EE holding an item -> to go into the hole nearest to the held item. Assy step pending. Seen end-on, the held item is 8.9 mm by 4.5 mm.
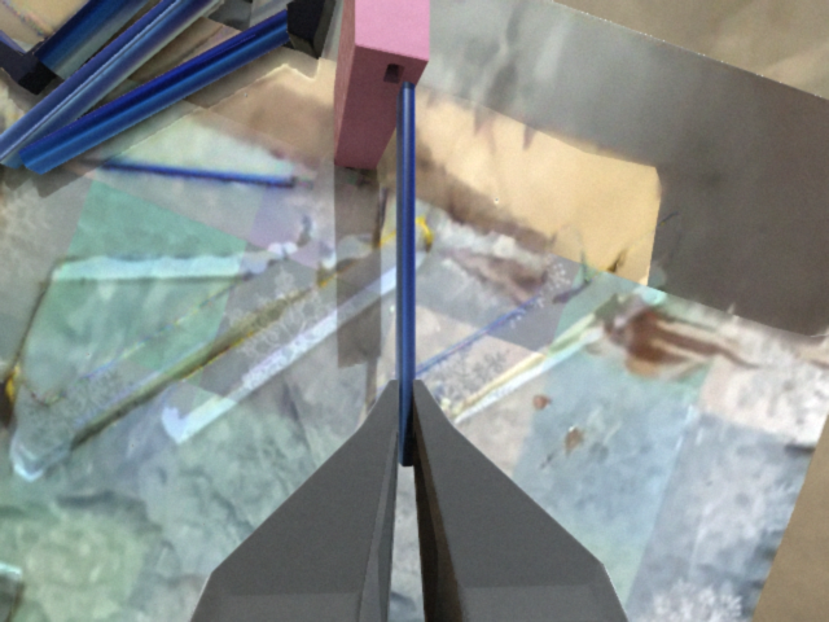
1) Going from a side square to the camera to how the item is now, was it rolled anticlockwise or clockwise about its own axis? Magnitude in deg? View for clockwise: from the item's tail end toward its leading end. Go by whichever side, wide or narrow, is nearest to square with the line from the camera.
clockwise, 18 deg

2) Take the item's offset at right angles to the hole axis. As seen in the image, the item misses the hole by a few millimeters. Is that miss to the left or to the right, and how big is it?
To the right, 4.2 mm

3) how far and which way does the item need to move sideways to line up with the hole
4.2 mm left

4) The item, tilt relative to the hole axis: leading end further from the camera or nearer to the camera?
further

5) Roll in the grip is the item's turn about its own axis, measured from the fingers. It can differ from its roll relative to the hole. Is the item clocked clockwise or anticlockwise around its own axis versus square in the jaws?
clockwise

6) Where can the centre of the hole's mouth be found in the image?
[393, 74]

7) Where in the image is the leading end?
[405, 90]

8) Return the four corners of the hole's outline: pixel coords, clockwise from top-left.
[388, 62], [405, 66], [398, 84], [382, 81]

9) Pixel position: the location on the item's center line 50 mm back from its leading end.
[405, 228]

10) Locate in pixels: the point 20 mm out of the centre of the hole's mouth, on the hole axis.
[393, 132]

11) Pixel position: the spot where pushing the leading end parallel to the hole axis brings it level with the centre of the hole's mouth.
[405, 77]
